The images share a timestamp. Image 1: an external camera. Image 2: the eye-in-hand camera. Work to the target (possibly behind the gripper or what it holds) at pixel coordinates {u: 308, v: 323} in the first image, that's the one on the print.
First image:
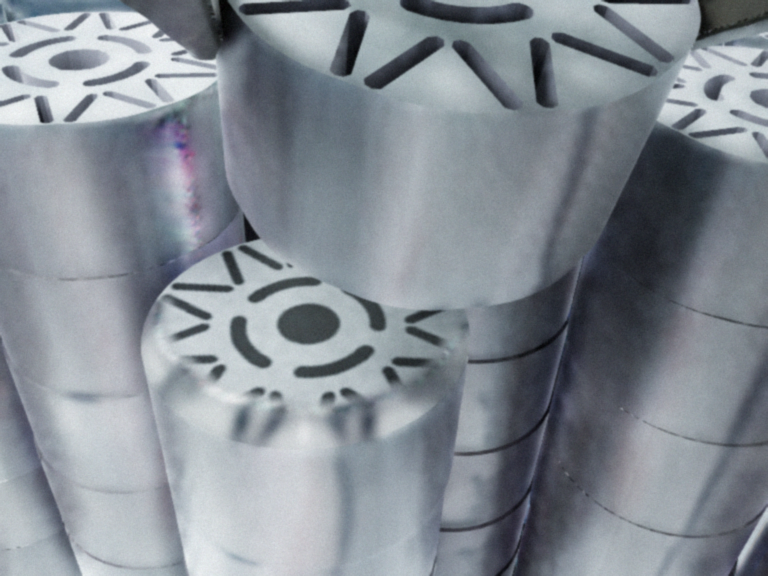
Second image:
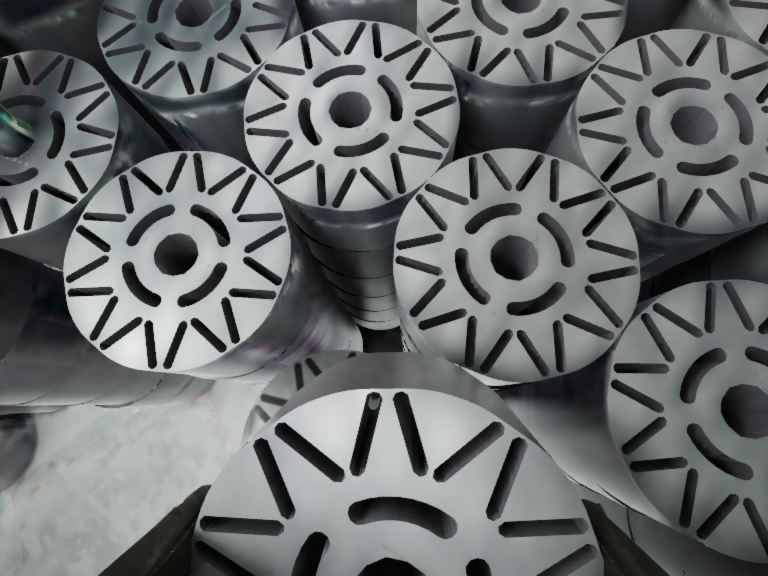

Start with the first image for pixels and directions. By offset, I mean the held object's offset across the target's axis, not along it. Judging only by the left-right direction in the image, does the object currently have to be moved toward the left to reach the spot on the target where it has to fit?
Yes
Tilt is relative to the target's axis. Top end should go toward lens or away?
away
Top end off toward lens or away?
toward
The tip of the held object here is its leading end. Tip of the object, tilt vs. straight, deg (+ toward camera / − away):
-14°
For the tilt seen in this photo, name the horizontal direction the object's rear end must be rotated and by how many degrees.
Left, 3°
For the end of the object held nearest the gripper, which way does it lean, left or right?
right
